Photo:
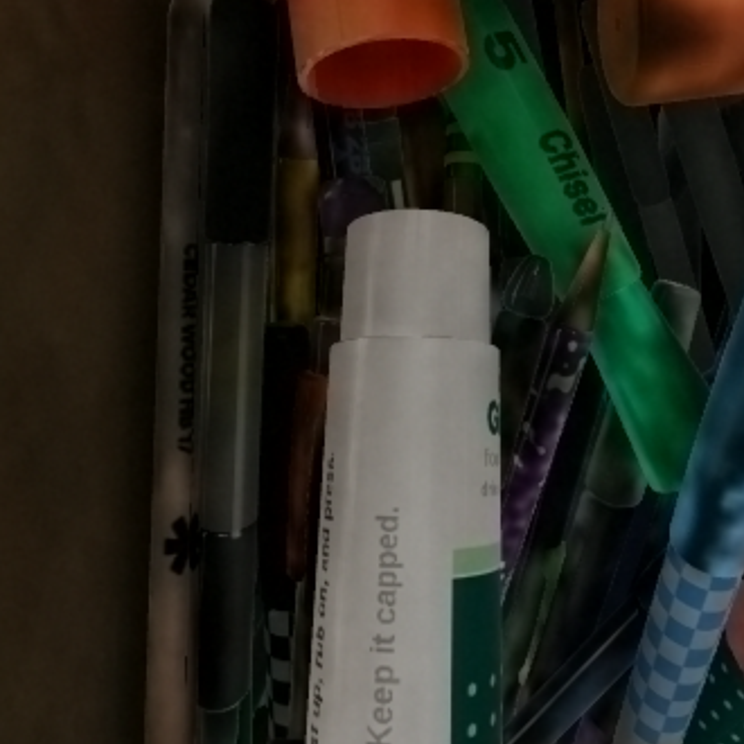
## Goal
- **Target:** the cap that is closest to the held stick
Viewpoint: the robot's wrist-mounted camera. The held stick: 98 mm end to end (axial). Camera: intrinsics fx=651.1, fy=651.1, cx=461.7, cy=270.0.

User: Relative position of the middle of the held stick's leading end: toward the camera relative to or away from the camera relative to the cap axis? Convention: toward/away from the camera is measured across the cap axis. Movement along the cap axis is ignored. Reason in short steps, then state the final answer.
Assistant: Leading end at [418, 234], cap at [385, 76]
Gap along the axis ≈ 23.5 mm
Pushed straight in, it lands at [397, 99]
Its miss has a component of 24.7 px away from the camera
Scale that way ≈ 2.44 px/mm
Offset = 24.7 / 2.44 = 10.1 mm
Answer: Away
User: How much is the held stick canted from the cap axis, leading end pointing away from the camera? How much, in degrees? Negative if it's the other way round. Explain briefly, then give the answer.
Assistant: If it were straight, the held stick would be seen about 80° from end-on
It's seen about 71° from end-on
Its tail end leans 80 - 71 = 9° toward the camera, so its leading end points away from the camera
Answer: +9
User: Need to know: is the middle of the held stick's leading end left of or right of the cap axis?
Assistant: Right
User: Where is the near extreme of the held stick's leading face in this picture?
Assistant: [417, 209]
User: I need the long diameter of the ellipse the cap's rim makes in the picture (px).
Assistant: 157 px
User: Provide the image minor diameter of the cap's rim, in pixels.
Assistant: 64 px
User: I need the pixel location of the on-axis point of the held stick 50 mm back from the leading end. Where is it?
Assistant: [410, 561]
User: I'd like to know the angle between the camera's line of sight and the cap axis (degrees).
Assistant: 67°
